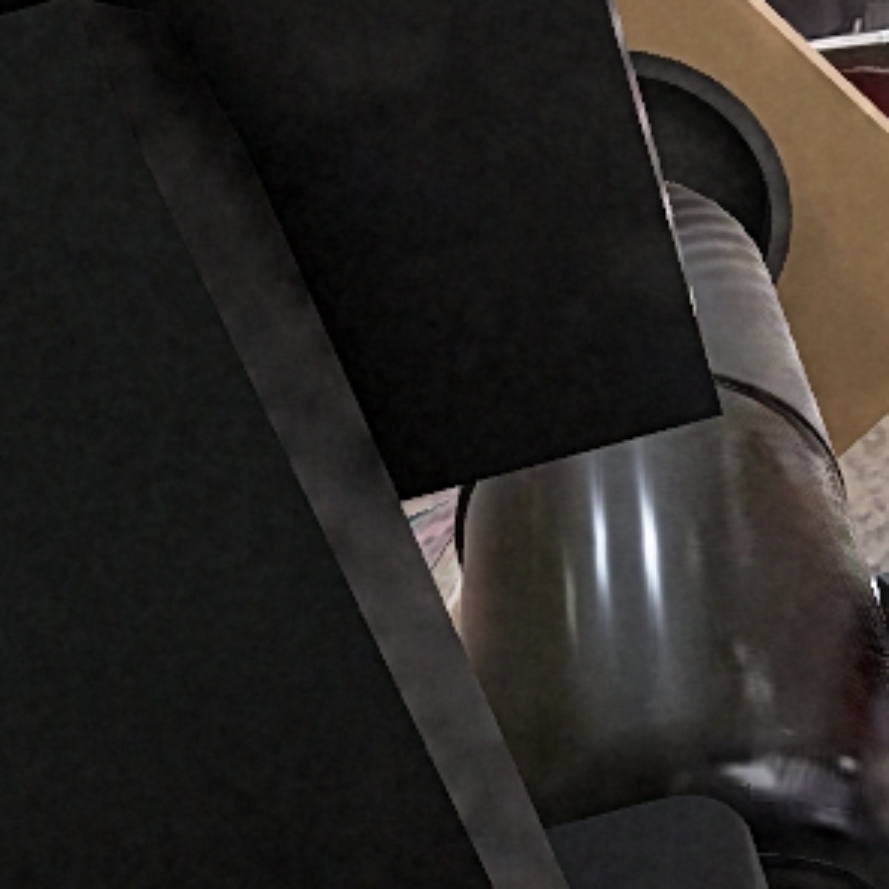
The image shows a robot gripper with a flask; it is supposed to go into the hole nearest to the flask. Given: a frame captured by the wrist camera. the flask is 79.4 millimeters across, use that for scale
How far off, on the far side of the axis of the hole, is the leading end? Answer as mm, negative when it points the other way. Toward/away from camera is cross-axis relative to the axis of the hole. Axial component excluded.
12.7

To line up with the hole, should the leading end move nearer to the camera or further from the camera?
nearer
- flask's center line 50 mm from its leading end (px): (642, 421)
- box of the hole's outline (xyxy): [475, 74, 771, 354]

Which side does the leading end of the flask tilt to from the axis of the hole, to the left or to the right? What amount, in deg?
left, 3 degrees

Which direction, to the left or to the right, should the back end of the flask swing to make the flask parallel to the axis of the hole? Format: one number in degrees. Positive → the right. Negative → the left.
-3
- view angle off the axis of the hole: 25 degrees
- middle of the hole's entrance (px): (625, 228)
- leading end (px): (629, 322)
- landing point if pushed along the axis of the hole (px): (630, 269)

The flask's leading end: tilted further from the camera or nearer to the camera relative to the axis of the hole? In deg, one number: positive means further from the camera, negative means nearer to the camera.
4

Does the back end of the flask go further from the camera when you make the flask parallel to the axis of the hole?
yes
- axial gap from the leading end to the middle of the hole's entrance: 29.8 mm
